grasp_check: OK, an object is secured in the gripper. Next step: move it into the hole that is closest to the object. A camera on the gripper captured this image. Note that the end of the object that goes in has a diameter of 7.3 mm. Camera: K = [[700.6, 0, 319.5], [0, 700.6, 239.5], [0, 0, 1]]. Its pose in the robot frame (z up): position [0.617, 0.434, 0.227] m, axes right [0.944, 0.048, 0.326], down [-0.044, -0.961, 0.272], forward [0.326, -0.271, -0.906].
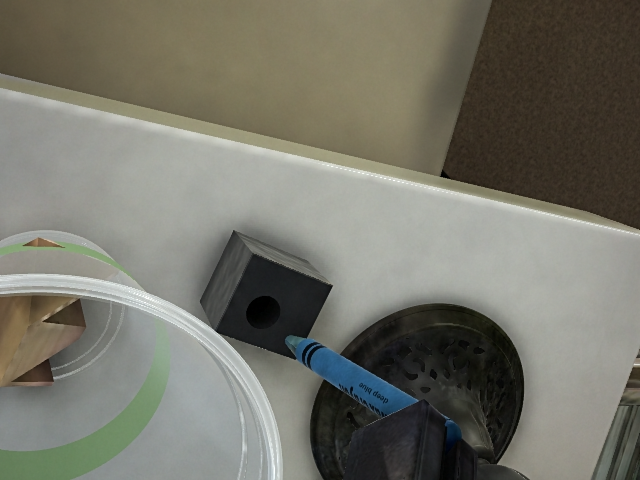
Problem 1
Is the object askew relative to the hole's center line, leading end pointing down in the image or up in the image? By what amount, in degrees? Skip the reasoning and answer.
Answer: Down, 7°

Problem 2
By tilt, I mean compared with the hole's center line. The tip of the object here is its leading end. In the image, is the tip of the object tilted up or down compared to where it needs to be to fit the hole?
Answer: down

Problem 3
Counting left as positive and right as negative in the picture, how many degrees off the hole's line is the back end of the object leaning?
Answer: -8°

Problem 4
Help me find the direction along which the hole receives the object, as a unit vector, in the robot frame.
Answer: [0.00, 0.00, -1.00]

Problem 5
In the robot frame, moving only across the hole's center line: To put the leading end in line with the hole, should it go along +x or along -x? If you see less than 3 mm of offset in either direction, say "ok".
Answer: -x

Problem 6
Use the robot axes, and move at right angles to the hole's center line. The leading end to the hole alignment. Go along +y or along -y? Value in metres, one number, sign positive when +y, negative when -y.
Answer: +0.0068

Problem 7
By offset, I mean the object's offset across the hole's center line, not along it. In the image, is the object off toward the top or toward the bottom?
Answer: Bottom

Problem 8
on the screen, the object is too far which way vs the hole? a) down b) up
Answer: a

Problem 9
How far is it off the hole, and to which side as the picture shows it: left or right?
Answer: 6.2 mm to the right

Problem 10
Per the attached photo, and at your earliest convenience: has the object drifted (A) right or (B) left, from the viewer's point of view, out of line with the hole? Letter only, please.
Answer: A

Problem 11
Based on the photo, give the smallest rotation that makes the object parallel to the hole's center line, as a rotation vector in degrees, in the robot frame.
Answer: [8, -8, 0]
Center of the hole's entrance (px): [263, 312]
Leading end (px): [289, 340]
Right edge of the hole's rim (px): [280, 310]
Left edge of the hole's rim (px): [246, 314]
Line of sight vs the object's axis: 29°
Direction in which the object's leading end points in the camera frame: [-0.45, -0.13, 0.88]
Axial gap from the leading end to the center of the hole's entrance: 0.0075 m
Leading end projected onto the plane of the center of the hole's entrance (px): [282, 330]
